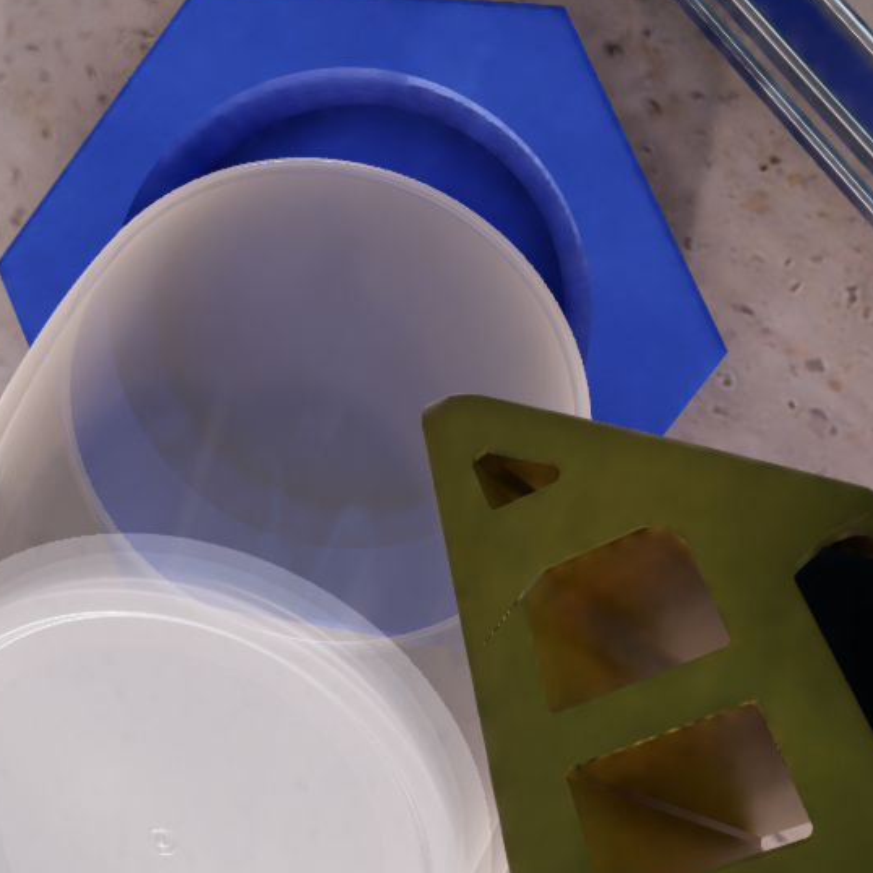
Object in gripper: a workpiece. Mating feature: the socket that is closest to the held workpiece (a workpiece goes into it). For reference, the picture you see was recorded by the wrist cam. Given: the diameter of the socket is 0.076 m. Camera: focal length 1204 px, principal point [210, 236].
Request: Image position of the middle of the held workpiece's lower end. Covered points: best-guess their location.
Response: [311, 417]
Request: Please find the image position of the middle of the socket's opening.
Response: [341, 305]
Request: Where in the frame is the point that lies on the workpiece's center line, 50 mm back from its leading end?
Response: [237, 625]
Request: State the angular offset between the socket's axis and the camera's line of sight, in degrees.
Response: 4°
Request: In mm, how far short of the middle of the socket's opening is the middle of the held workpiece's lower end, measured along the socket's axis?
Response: Hard to tell when looking along the axis: about 11 to 32 mm. A side view would settle it.
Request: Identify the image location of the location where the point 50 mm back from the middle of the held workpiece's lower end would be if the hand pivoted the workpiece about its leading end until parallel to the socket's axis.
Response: [261, 468]
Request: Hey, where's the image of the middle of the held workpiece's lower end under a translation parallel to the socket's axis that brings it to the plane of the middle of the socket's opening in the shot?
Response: [325, 402]
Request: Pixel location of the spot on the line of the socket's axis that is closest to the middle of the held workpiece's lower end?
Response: [328, 306]
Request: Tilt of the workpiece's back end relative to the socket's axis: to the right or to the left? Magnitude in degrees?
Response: Left, 3°
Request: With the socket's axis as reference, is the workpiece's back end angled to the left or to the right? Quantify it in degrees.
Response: Left, 3°
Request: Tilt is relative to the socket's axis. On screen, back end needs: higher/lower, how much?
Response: Higher, 19°
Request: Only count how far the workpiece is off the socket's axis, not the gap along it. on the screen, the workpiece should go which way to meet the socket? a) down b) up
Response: b
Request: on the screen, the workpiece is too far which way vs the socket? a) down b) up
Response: a
